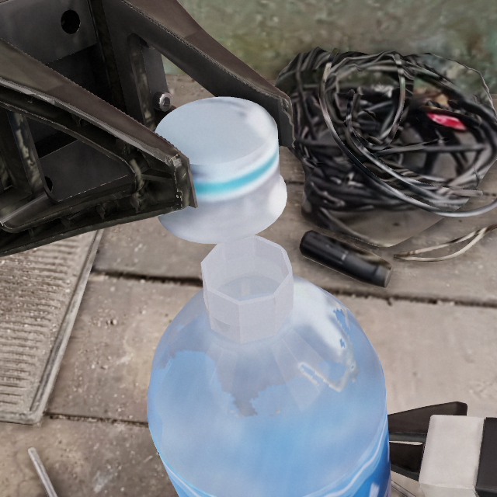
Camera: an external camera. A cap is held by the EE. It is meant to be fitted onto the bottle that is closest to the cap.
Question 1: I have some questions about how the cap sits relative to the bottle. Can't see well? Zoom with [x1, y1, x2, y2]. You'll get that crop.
[80, 80, 370, 370]
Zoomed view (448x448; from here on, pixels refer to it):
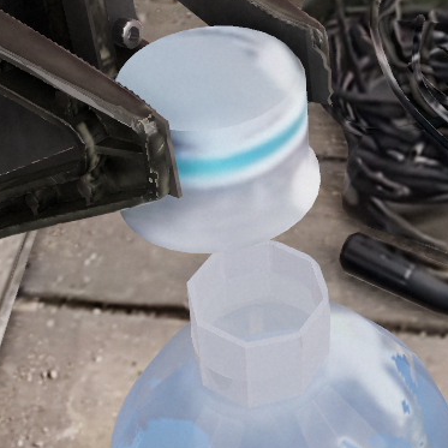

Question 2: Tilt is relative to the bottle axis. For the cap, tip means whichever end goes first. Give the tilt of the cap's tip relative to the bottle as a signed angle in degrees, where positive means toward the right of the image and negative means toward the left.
+3°

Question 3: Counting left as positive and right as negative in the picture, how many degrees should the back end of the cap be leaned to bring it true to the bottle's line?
-3°

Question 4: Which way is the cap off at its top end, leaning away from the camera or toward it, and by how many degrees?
Away from the camera, 5°

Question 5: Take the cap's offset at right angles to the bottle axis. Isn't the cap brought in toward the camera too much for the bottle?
Yes

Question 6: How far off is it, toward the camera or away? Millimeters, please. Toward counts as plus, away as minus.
+5.6 mm

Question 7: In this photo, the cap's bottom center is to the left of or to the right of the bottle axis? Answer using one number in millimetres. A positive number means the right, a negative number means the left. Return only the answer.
-6.0

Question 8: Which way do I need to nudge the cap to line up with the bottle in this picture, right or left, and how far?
Right, 6.0 mm
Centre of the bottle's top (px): (257, 291)
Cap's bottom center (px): (218, 185)
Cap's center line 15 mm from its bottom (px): (209, 113)
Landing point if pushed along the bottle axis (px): (227, 315)
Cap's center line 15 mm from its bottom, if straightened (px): (214, 118)
